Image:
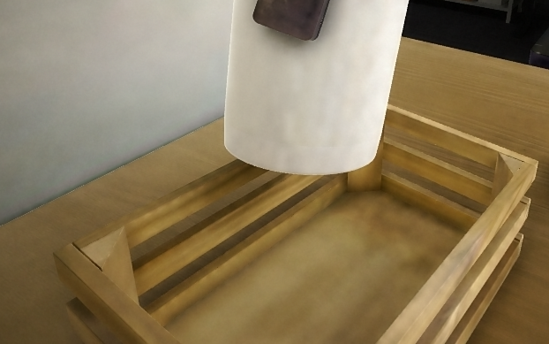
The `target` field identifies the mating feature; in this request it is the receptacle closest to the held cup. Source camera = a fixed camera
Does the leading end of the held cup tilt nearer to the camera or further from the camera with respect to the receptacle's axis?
nearer
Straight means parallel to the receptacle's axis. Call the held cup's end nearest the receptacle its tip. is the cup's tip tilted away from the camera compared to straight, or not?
no
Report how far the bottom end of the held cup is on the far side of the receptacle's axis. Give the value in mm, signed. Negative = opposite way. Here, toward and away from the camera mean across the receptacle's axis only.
+24
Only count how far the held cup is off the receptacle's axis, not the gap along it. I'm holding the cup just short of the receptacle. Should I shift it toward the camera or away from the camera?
I should shift it toward the camera.
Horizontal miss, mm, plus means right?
-17 mm
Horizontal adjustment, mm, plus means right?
17 mm
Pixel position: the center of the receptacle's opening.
(345,197)
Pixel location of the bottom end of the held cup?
(303,144)
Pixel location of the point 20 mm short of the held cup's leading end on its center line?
(309,100)
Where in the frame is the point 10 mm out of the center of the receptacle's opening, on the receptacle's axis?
(345,176)
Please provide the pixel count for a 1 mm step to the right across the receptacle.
2.5
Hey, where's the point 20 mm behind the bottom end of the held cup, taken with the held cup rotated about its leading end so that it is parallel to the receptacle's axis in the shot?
(302,103)
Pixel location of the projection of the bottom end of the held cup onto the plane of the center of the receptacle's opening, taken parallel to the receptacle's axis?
(303,165)
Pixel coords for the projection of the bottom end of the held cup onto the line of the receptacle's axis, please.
(345,174)
